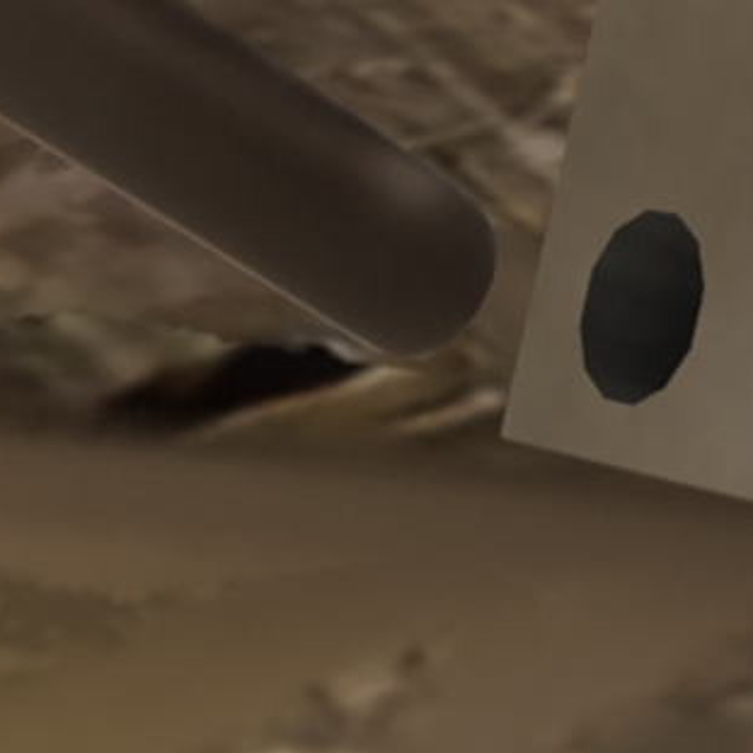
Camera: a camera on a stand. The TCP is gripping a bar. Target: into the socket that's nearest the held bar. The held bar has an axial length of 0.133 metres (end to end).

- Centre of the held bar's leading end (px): [468, 299]
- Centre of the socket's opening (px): [640, 307]
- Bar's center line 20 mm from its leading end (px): [226, 150]
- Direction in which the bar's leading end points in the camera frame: [0.68, 0.33, 0.66]
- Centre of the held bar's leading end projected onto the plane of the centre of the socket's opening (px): [643, 349]
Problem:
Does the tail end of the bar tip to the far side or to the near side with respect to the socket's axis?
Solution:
Far side
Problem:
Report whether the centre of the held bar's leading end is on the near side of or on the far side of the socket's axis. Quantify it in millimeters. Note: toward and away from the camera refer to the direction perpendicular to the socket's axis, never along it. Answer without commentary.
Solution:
1.6 mm to the near side
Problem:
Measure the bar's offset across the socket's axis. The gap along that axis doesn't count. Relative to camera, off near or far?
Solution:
Near
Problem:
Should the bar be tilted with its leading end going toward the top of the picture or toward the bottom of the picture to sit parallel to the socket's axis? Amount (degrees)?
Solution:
14 deg up
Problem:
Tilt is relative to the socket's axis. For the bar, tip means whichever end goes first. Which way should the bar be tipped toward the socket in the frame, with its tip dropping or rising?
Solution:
rising
